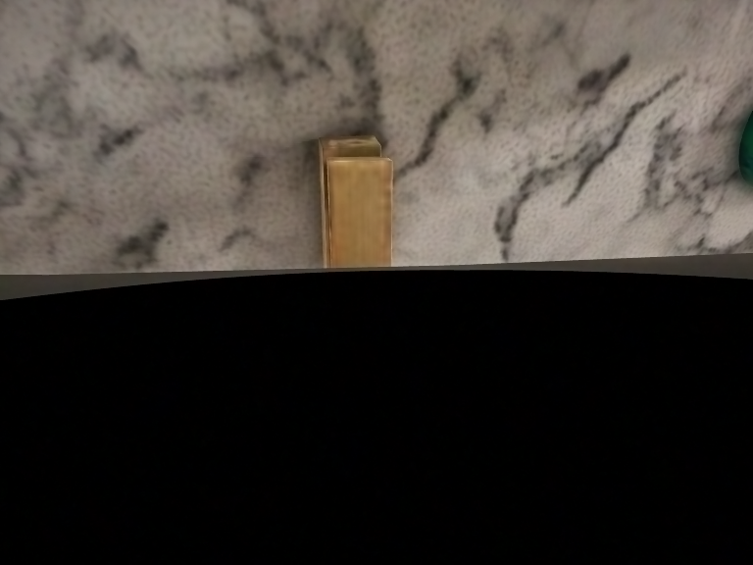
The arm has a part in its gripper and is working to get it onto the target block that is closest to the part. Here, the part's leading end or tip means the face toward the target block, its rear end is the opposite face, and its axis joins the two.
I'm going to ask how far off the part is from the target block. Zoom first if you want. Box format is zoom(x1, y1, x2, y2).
zoom(150, 110, 440, 400)
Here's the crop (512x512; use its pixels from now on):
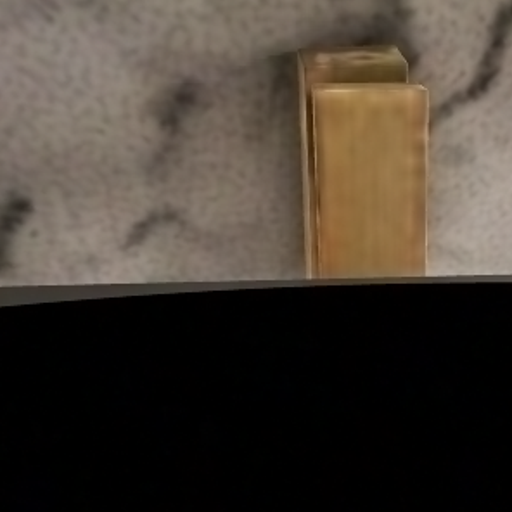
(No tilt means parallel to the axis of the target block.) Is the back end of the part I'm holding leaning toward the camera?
Yes.
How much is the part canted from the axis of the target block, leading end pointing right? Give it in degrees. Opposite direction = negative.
0
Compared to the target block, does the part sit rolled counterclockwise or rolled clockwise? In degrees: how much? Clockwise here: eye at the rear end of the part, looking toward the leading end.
1° clockwise
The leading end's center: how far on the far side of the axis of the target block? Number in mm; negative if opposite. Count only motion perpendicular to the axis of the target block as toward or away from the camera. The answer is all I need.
+2.0
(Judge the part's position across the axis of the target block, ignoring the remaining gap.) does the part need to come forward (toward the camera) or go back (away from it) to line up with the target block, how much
forward, 2.0 mm
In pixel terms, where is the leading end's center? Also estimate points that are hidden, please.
(367, 237)
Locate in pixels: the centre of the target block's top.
(356, 208)
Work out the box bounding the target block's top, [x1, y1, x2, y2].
[302, 61, 409, 330]
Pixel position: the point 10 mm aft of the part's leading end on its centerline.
(372, 249)
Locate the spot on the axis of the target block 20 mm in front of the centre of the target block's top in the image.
(371, 246)
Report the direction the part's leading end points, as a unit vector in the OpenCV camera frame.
[-0.14, -0.36, 0.92]
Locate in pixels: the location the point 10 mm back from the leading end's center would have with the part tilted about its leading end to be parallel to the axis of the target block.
(375, 258)
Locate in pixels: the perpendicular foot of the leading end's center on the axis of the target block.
(365, 231)
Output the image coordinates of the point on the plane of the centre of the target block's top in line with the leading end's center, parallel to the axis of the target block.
(358, 214)
